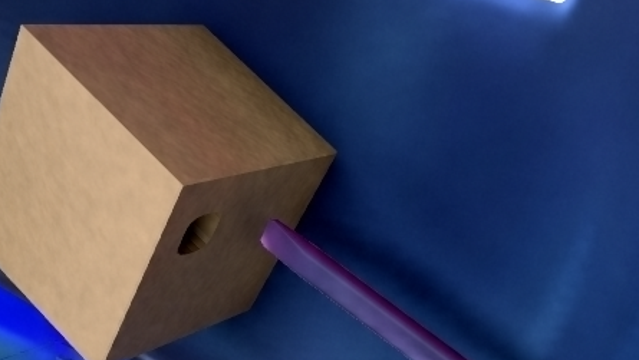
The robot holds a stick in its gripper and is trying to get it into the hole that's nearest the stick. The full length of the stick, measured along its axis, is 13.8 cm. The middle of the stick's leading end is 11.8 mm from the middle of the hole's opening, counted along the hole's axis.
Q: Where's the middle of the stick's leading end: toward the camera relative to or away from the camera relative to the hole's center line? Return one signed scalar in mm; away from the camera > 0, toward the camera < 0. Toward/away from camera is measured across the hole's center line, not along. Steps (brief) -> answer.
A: Leading end at [265, 229], hole at [199, 233]
Gap along the axis ≈ 11.8 mm
Pushed straight in, it lands at [228, 192]
Its miss has a component of 11.2 px toward the camera
Scale that way ≈ 2.2 px/mm
Offset = 11.2 / 2.2 = 5.1 mm
Answer: -5.1
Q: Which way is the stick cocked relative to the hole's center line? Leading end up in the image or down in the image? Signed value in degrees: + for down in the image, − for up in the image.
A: 7
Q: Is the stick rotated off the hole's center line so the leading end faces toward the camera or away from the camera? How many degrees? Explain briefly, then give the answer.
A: If it were straight, the stick would be seen about 66° from end-on
It's seen about 68° from end-on
Its back end leans 68 - 66 = 2° away from the camera, so its leading end points toward the camera
Answer: 2° toward
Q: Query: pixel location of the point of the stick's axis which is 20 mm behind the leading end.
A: [339, 284]
